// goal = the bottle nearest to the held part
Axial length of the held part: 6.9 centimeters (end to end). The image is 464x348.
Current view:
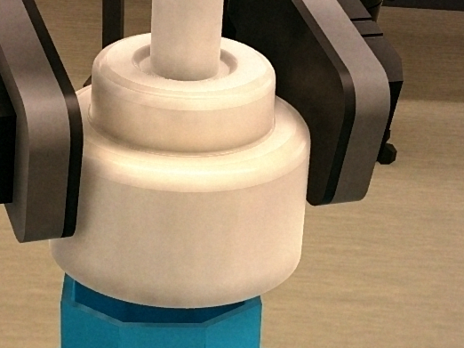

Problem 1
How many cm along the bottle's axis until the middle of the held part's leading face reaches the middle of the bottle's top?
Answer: 0.69 cm
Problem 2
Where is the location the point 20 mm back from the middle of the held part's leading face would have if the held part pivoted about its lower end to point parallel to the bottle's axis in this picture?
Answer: (179,103)
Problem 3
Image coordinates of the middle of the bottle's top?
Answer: (161,285)
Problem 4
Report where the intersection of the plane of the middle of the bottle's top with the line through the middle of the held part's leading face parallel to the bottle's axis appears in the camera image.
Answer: (174,285)
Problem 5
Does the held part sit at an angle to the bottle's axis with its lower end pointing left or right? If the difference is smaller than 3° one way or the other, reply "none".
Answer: none
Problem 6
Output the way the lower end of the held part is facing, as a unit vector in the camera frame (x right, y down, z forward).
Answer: [-0.07, 0.86, 0.50]
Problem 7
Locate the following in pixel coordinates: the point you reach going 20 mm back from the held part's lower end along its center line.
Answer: (182,110)
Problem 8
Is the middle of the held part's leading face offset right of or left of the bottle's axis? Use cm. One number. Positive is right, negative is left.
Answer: +0.19
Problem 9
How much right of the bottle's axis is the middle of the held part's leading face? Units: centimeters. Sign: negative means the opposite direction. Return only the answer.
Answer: +0.19
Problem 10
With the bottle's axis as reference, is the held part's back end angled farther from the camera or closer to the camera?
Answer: closer
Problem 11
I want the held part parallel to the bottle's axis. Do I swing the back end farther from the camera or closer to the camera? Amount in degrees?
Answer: 8° farther
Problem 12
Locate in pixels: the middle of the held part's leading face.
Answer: (175,241)
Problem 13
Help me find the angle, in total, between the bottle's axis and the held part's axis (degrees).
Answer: 8
